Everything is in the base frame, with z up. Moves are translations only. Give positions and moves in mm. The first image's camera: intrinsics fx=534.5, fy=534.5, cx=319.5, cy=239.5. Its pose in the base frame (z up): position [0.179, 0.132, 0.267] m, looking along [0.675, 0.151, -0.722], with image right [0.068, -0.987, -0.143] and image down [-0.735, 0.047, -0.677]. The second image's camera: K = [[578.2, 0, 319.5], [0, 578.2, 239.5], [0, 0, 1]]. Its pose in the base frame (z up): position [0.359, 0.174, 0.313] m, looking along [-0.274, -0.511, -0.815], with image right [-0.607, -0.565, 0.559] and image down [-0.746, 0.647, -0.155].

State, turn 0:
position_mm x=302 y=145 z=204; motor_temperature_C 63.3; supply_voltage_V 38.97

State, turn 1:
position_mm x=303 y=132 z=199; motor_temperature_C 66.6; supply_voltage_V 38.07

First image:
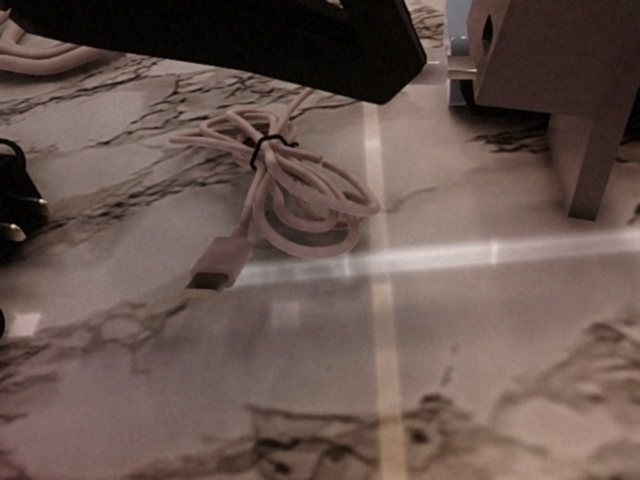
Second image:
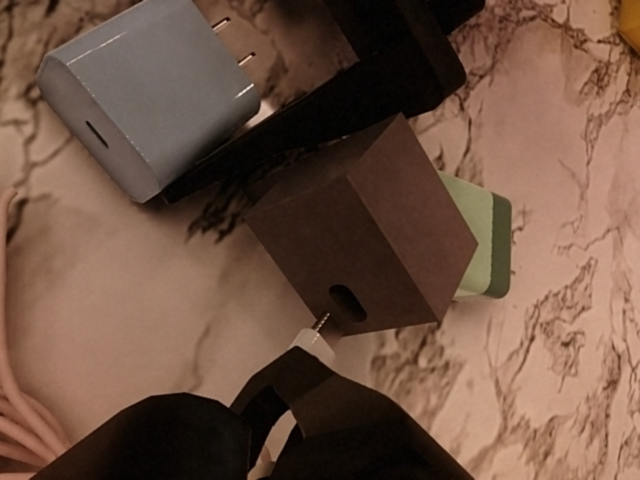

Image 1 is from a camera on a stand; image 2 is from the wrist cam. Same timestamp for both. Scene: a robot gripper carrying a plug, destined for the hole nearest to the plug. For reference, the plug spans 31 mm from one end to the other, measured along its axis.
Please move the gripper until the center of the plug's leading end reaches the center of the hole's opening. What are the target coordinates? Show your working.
Now at x=303 y=132 z=199
Move by x=3 y=-3 z=6
x: 303 + 3 = 306
y: 132 - 3 = 129
z: 199 + 6 = 205
=> x=306 y=129 z=205
